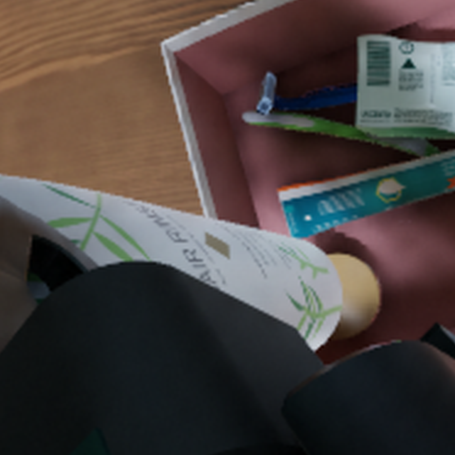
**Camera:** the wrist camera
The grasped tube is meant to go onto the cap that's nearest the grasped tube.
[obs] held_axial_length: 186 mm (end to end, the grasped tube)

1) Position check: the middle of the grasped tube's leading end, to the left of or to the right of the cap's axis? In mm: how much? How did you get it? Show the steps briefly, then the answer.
Leading end at (285, 298), cap at (336, 296)
Gap along the axis ≈ 94.8 mm
Pushed straight on, it lands at (326, 298)
Its miss has a component of 10.6 px to the left
Scale that way ≈ 1.77 px/mm
Offset = 10.6 / 1.77 = 6.0 mm
Answer: left, 6.0 mm
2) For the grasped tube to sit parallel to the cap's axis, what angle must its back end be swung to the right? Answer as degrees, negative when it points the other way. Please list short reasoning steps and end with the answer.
Leading end at (285, 298)
50 mm back along its center line: (238, 296)
If it were straight, that would be at (249, 297)
The difference has a component of 10.8 px to the left
At about 2.89 px/mm, that's 10.8 / 2.89 = 3.7 mm
Its back end leans asin(3.7 / 50) = 4° that way, so its leading end points to the right
Answer: 4
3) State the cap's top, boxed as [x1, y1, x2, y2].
[295, 253, 379, 339]
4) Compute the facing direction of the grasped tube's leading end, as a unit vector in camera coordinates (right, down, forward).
[0.47, 0.12, 0.88]
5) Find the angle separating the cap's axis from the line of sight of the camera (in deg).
9°
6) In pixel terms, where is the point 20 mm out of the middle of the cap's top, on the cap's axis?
(330, 296)
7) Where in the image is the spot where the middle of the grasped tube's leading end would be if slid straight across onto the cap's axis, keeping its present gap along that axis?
(299, 295)
